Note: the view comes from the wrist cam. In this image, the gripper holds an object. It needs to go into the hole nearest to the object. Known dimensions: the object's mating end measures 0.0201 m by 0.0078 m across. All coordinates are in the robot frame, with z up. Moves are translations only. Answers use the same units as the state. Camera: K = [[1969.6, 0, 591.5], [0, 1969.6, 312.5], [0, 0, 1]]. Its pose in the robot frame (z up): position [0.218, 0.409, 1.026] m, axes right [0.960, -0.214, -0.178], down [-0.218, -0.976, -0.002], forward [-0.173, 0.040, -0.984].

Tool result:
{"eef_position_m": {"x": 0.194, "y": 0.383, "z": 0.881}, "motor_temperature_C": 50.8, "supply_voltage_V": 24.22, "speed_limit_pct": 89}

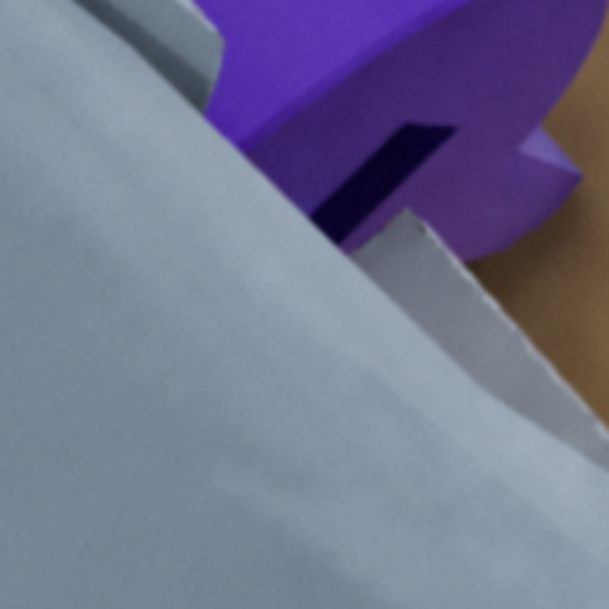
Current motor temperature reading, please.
50.8 C

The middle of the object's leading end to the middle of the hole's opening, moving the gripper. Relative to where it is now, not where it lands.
{"x": 0.000, "y": 0.005, "z": -0.003}
